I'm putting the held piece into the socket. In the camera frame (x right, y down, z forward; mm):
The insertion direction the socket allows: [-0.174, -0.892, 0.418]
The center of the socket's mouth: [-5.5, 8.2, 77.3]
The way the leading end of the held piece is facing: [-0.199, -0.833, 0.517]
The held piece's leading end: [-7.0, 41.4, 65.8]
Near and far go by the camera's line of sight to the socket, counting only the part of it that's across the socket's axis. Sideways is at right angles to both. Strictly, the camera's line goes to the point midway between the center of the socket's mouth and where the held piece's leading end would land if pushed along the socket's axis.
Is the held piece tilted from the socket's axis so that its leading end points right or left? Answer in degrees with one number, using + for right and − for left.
-1
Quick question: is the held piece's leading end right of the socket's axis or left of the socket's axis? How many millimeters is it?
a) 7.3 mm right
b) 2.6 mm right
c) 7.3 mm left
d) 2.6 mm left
c
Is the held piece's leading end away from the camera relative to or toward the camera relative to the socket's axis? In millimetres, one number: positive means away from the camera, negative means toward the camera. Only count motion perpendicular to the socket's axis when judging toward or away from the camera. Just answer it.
4.1
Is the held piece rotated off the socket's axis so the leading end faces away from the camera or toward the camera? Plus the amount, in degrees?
7° away
